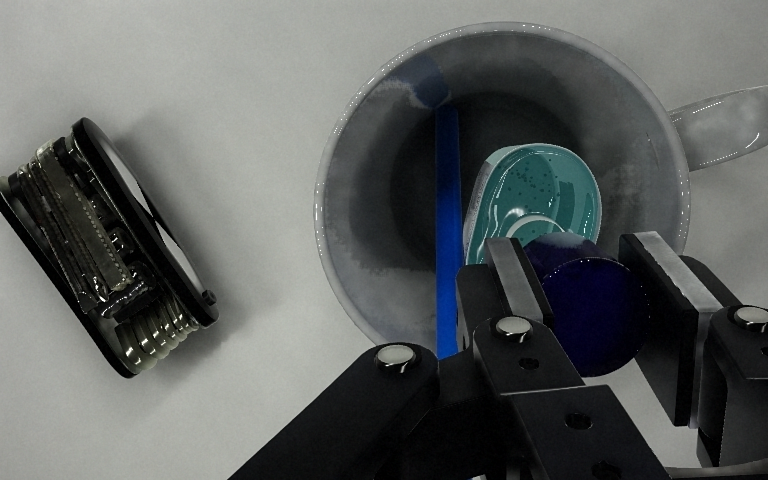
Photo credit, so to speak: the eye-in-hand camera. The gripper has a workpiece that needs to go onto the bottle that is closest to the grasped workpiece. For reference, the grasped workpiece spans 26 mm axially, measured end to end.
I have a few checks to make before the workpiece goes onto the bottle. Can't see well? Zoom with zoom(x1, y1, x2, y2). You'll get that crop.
zoom(410, 180, 590, 360)
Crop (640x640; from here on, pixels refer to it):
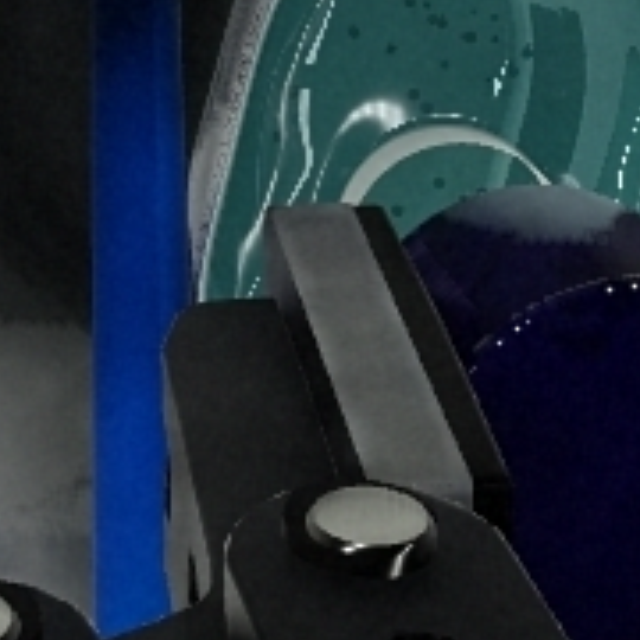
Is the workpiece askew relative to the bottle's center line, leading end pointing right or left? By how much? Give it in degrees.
left, 6 degrees
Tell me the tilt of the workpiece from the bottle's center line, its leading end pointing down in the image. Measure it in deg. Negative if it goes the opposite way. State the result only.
-5
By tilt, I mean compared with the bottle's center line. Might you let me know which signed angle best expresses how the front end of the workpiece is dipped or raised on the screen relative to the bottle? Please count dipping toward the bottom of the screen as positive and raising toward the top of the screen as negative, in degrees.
-5°
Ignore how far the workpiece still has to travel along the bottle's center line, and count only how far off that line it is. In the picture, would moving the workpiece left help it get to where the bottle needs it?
Yes
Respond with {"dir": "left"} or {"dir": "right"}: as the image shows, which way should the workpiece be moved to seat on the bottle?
{"dir": "left"}
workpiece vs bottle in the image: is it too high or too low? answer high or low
low
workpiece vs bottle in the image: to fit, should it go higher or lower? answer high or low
high
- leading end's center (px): [529, 364]
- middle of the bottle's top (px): [439, 236]
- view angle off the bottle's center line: 8 degrees
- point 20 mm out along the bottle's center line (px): [467, 275]
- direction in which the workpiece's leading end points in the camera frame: [0.00, -0.21, 0.98]
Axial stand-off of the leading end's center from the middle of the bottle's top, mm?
Unclear when looking along the axis: roughly 17 to 38 mm. A look from the side would settle it.
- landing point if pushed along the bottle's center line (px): [484, 301]
